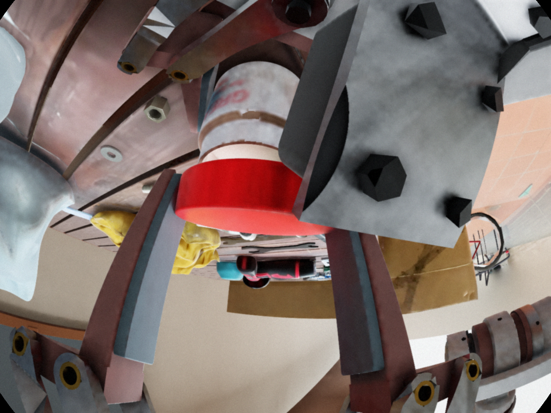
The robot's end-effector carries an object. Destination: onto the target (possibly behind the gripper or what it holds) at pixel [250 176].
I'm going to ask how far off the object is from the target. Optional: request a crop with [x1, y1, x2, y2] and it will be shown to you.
[110, 0, 440, 330]
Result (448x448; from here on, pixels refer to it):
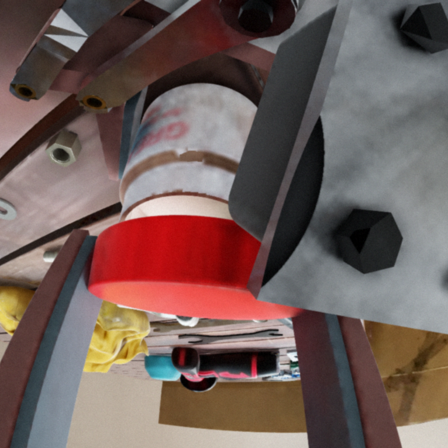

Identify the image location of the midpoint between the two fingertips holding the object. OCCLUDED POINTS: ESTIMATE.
(202, 261)

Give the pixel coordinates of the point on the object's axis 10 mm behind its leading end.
(199, 297)

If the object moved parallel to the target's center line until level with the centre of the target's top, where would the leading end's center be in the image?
(207, 205)

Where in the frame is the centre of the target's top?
(190, 239)

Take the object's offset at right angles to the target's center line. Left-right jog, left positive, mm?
4 mm

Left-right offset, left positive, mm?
-4 mm

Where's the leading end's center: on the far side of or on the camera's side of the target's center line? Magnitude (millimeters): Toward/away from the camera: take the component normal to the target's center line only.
20 mm to the camera's side

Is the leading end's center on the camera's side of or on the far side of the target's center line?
camera's side

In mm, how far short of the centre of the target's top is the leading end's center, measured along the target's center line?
18 mm

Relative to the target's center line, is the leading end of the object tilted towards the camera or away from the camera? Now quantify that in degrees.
11 degrees towards

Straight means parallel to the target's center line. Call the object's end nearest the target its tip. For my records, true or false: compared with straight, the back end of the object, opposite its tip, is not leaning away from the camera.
False

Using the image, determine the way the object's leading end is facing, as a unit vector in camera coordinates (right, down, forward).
[0.07, -0.97, 0.23]

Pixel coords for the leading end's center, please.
(202, 259)
